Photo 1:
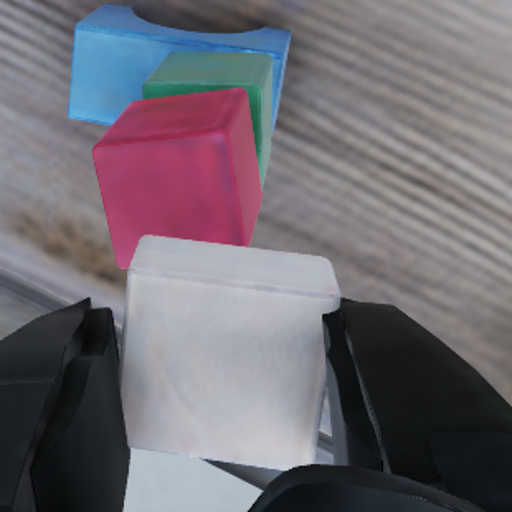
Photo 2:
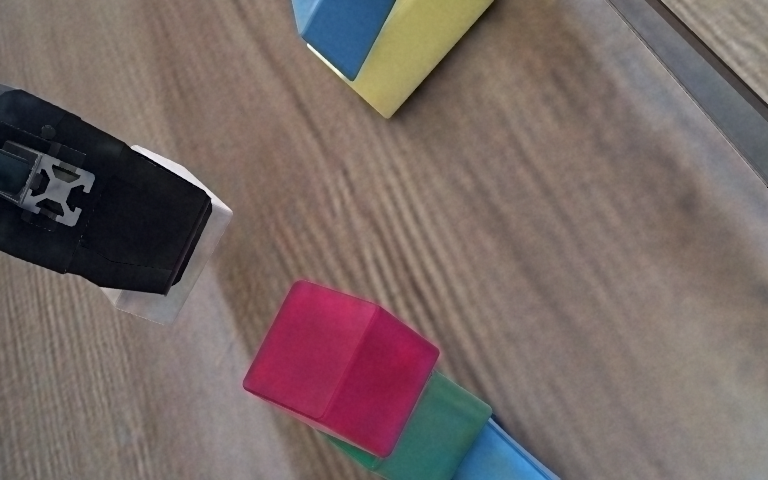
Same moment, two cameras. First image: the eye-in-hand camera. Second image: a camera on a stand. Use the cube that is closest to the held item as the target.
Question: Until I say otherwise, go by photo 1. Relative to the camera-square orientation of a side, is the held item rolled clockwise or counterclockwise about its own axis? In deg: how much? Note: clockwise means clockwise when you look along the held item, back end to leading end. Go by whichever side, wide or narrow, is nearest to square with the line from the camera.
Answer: Clockwise, 4°
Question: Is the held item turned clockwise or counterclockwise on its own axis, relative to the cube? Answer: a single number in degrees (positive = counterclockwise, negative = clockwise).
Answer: -15
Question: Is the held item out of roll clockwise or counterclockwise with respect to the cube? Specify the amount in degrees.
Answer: Clockwise, 15°
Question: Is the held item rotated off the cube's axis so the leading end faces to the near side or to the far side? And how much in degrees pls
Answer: Far side, 11°
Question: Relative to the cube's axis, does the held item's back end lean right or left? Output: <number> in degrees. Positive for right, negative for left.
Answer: 4
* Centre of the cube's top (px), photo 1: x=168, y=205
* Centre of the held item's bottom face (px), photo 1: x=224, y=326
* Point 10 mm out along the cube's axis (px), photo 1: x=157, y=227
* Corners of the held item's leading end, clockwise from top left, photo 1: x=140, y=231, x=330, y=255, x=305, y=418, x=125, y=393
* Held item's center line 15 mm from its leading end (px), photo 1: x=222, y=373
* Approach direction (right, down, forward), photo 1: [0.23, -0.37, 0.90]
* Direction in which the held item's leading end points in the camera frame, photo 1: [0.10, -0.22, 0.97]
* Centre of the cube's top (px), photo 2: x=305, y=346
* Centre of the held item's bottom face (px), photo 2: x=179, y=244
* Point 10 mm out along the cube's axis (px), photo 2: x=279, y=330
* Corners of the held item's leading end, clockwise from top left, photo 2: x=185, y=166, x=236, y=213, x=172, y=329, x=126, y=273
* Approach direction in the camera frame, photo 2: [0.56, 0.42, 0.71]
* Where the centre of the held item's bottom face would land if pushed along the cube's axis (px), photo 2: x=274, y=303
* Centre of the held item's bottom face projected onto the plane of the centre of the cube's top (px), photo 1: x=250, y=229
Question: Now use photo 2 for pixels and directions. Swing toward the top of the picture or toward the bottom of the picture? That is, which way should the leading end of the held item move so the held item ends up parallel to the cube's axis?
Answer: Down
